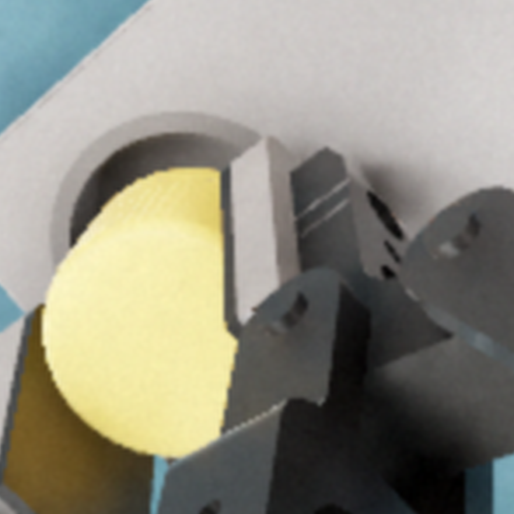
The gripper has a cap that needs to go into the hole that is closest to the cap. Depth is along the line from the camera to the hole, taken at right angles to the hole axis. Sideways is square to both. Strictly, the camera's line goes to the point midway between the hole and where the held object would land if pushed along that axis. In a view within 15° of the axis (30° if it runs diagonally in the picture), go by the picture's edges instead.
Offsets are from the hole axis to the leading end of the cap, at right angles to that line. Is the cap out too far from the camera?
Yes

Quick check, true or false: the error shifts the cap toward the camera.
False

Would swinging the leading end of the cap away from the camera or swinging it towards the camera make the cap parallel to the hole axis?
Towards

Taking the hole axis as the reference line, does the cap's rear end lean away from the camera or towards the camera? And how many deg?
Towards, 4 degrees

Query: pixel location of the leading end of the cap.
(197, 285)

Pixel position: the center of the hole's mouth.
(189, 251)

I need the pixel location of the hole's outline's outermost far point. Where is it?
(134, 346)

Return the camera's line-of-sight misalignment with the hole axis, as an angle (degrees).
25 degrees

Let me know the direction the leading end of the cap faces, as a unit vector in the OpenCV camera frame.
[0.17, -0.36, 0.92]

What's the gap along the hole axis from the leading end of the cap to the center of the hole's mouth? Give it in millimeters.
3.0 mm

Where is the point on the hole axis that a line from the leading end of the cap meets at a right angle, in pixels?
(183, 260)

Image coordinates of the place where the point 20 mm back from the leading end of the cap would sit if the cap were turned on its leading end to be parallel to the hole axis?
(159, 354)

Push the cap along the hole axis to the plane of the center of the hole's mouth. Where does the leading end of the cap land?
(203, 276)
